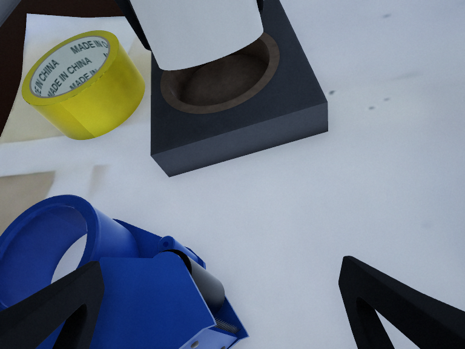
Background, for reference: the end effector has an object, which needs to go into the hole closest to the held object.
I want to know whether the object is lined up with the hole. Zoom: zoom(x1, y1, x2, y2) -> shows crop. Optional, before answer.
zoom(100, 0, 320, 220)
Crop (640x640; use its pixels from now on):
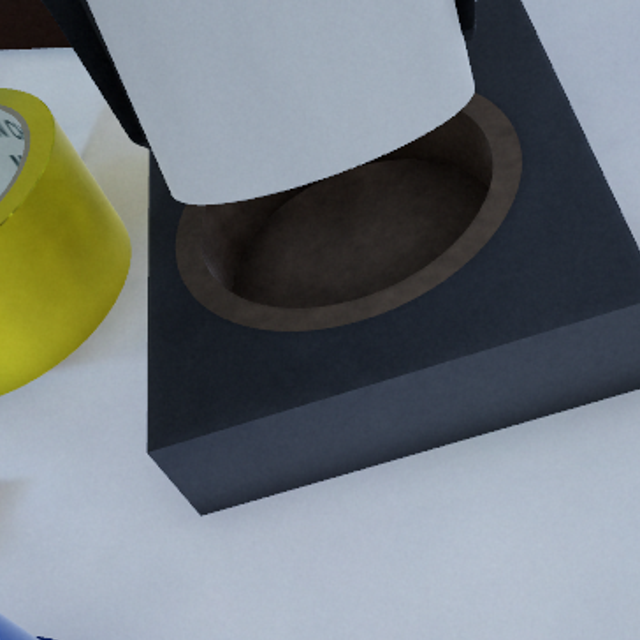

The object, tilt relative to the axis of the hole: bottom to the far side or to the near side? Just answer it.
near side

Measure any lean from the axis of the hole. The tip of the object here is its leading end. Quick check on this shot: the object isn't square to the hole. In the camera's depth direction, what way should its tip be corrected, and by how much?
Away from the camera, 21°

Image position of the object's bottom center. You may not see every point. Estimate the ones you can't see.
(320, 137)

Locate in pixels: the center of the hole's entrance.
(341, 193)

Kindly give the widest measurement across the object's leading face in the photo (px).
321

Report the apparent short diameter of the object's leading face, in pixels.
70

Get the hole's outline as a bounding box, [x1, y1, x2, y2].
[200, 95, 493, 308]

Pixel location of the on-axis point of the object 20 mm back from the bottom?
(292, 53)

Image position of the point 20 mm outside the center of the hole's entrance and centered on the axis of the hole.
(317, 129)

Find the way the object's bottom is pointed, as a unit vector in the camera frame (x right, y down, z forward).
[0.29, 0.78, 0.56]

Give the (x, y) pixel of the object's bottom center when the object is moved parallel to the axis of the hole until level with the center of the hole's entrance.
(341, 192)
